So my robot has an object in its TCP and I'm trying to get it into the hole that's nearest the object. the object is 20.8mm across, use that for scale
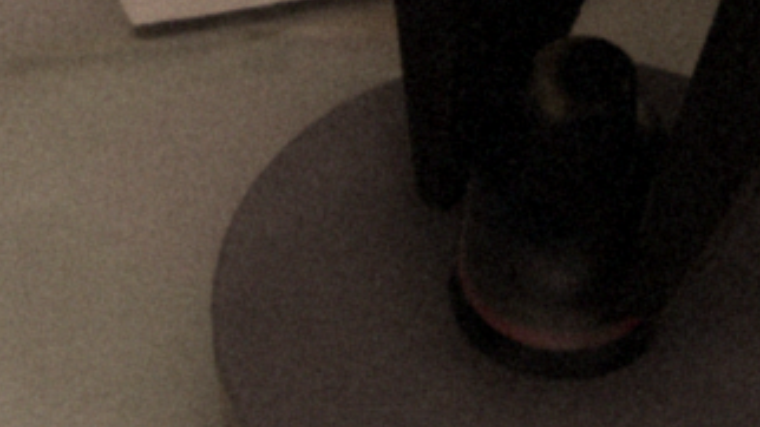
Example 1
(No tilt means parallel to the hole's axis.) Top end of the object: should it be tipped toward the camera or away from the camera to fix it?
away
